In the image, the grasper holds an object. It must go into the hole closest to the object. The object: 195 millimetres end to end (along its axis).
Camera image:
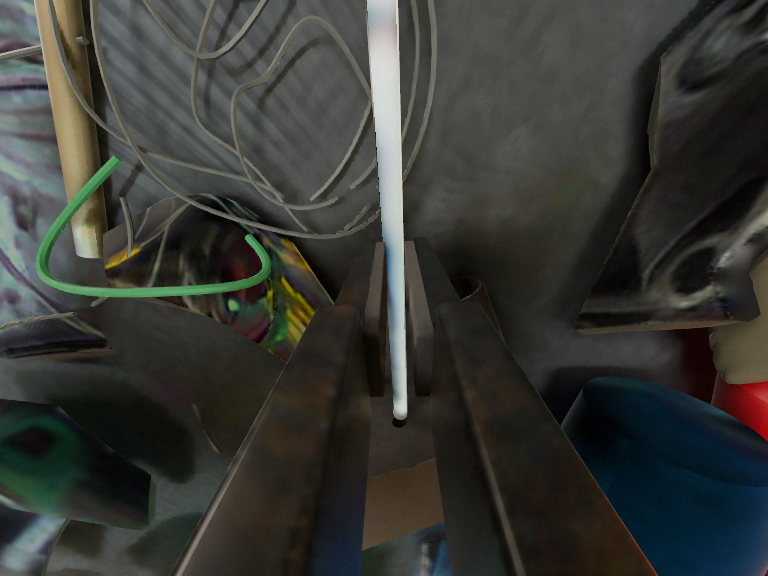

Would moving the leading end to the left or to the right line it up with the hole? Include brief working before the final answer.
Leading end at (400, 414), hole at (399, 421)
Gap along the axis ≈ 6.5 mm
Pushed straight in, it lands at (401, 423)
Its miss has a component of 2.2 px to the right
Scale that way ≈ 1.71 px/mm
Offset = 2.2 / 1.71 = 1.3 mm
Final answer: left
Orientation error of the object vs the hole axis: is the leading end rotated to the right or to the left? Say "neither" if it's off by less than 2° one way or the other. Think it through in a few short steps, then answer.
Leading end at (400, 414)
50 mm back along its center line: (397, 349)
If it were straight, that would be at (389, 336)
The difference has a component of 6.0 px to the right
At about 2.02 px/mm, that's 6.0 / 2.02 = 3.0 mm
Its back end leans asin(3.0 / 50) = 3° that way, so its leading end points to the left
Final answer: left
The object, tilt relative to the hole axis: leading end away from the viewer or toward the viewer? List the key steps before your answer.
If it were straight, the object would be seen about 46° from end-on
It's seen about 33° from end-on
Its back end leans 46 - 33 = 13° toward the viewer, so its leading end points away from the viewer
Final answer: away
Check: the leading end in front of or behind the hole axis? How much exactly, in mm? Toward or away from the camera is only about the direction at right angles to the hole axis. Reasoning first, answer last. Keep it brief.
Leading end at (400, 414), hole at (399, 421)
Gap along the axis ≈ 6.5 mm
Pushed straight in, it lands at (401, 423)
Its miss has a component of 1.8 px toward the viewer
Scale that way ≈ 1.38 px/mm
Offset = 1.8 / 1.38 = 1.3 mm
Final answer: in front, 1.3 mm
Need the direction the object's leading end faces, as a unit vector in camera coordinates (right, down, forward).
[0.06, 0.86, 0.50]
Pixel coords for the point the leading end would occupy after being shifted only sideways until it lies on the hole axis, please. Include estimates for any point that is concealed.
(398, 412)
